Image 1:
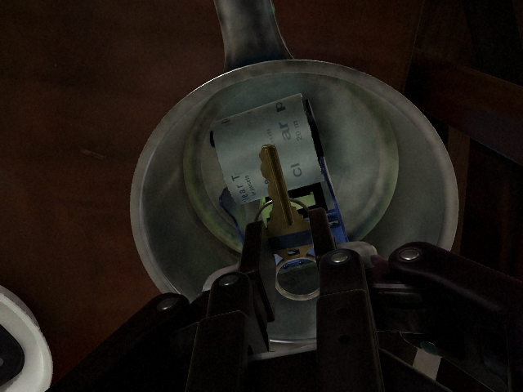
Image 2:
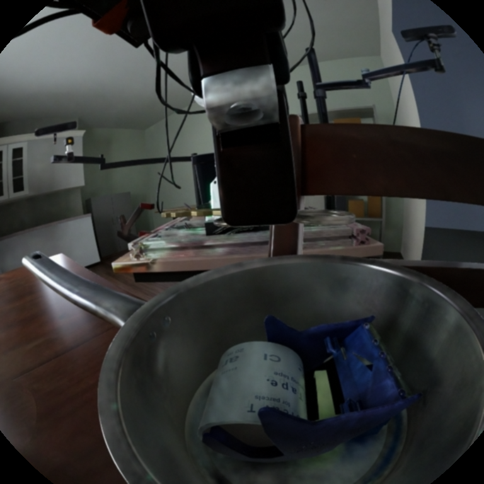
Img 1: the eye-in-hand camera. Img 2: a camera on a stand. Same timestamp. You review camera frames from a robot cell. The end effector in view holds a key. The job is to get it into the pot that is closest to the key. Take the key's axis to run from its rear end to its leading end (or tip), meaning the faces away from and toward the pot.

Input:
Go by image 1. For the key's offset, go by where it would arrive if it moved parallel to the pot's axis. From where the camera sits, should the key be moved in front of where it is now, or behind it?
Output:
behind

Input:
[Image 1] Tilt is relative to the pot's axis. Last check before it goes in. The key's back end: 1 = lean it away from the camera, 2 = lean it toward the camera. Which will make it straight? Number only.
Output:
2

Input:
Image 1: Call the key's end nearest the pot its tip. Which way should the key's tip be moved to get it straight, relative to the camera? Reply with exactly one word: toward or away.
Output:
away
